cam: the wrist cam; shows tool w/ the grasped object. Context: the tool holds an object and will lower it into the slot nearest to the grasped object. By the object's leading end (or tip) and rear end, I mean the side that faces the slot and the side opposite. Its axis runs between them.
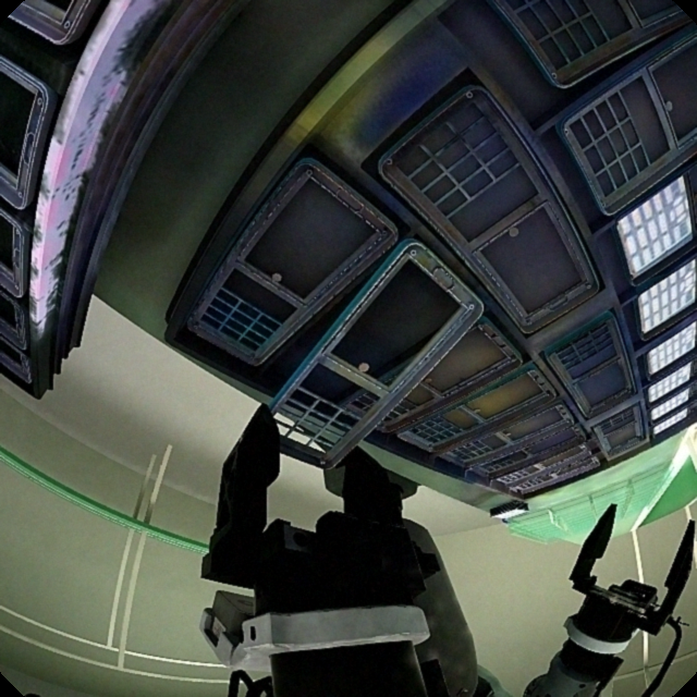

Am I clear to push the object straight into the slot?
No. Tilt the object's rear end 14° to the left and 18° further from the camera, pivoting on its leading end. Shift the object 10.7 mm further from the camera. Then slide it straight in.
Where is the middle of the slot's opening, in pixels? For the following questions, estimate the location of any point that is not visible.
x=362, y=344
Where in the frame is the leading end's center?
x=360, y=369
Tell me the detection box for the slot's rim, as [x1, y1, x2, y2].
[260, 233, 491, 408]
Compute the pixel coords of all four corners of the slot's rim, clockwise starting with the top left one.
x=260, y=373, x=416, y=233, x=491, y=306, x=330, y=408
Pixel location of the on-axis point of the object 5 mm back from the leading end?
x=362, y=375
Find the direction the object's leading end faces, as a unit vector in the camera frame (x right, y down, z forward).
[-0.18, -0.50, 0.85]
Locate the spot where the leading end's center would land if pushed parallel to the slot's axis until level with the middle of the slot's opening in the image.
x=362, y=330
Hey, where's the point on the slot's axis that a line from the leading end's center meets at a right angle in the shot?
x=360, y=382
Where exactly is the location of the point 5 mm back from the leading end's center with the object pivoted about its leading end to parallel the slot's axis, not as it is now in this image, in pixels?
x=359, y=377
